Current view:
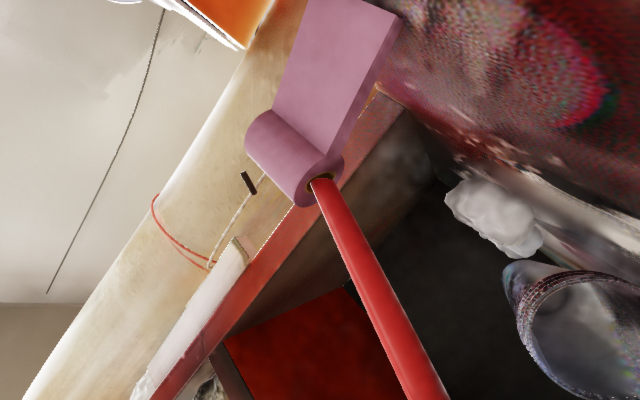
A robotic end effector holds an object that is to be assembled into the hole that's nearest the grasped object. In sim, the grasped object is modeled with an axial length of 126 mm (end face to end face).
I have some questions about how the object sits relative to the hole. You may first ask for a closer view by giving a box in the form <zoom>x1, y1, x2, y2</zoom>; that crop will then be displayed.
<zoom>250, 130, 420, 300</zoom>
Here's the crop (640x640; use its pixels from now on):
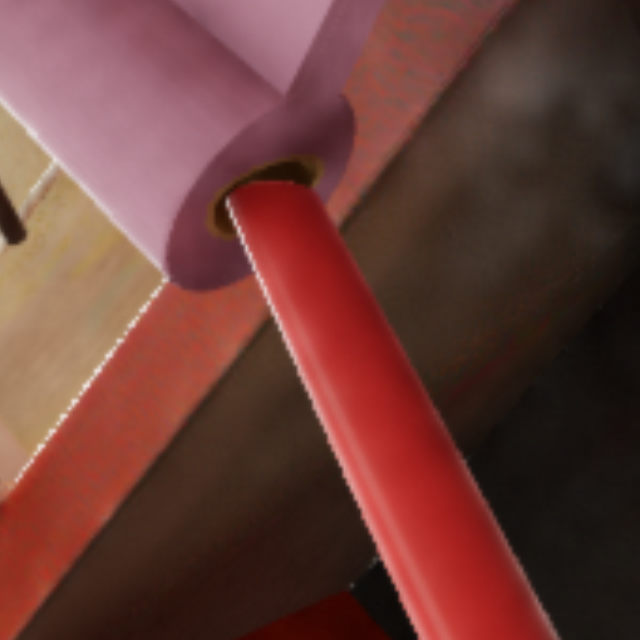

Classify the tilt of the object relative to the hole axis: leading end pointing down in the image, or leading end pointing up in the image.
up

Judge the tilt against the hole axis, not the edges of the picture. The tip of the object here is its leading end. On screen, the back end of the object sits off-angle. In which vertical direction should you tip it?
Up

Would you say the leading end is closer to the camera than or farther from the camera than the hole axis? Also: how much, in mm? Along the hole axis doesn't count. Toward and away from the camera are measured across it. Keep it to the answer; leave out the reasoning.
3.6 mm closer

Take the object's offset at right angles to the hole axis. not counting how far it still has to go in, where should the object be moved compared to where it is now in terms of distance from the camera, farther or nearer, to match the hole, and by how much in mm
farther, 3.6 mm

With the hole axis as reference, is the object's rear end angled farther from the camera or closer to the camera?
closer

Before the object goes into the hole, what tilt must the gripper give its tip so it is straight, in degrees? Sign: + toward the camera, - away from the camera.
+6.3°
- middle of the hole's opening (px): (265, 197)
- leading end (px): (268, 195)
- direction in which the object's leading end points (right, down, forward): [-0.38, -0.79, 0.48]
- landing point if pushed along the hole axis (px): (258, 186)
